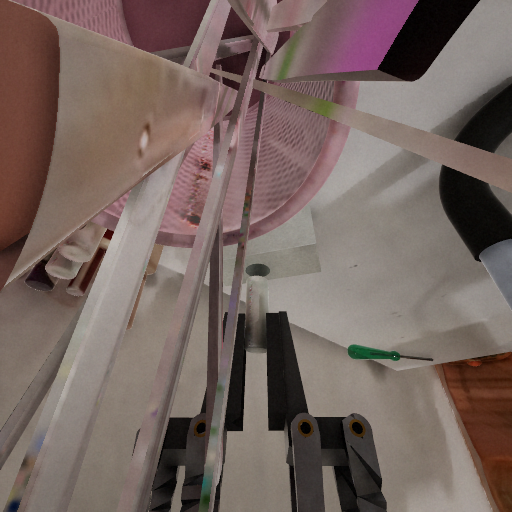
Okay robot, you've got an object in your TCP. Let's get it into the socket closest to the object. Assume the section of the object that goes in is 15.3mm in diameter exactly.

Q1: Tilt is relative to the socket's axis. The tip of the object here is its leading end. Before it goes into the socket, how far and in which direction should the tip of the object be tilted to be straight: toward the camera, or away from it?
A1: 2° away from the camera
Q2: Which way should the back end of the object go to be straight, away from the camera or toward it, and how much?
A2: Toward the camera, 2 degrees.
